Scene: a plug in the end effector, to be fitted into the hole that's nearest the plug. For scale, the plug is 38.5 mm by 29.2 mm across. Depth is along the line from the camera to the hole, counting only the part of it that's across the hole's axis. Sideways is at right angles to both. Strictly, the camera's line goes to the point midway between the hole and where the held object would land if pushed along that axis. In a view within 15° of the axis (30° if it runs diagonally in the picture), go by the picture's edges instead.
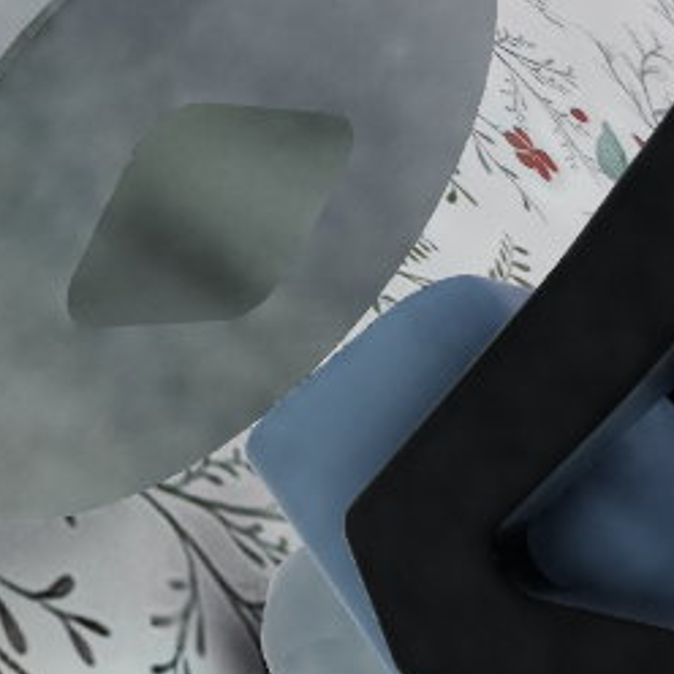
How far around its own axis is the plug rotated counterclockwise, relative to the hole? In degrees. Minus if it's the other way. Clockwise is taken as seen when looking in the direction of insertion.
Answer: -10.0
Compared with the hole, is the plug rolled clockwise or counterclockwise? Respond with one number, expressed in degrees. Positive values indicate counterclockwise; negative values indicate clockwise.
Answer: -10.0
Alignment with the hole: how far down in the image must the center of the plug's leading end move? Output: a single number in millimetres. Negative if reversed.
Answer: 0
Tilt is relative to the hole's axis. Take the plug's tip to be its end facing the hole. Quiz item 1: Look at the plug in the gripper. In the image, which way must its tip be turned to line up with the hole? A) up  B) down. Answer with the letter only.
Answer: B
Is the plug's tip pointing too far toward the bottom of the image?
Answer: No
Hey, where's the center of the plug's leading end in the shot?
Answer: [408, 369]
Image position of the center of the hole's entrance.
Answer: [216, 219]
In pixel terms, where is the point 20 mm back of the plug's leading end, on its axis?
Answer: [549, 545]
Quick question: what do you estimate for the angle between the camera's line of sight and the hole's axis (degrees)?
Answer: 59.0°
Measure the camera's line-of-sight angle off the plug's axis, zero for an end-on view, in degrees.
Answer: 73.8°
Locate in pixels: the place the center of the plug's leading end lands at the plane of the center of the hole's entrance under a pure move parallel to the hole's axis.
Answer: [219, 218]
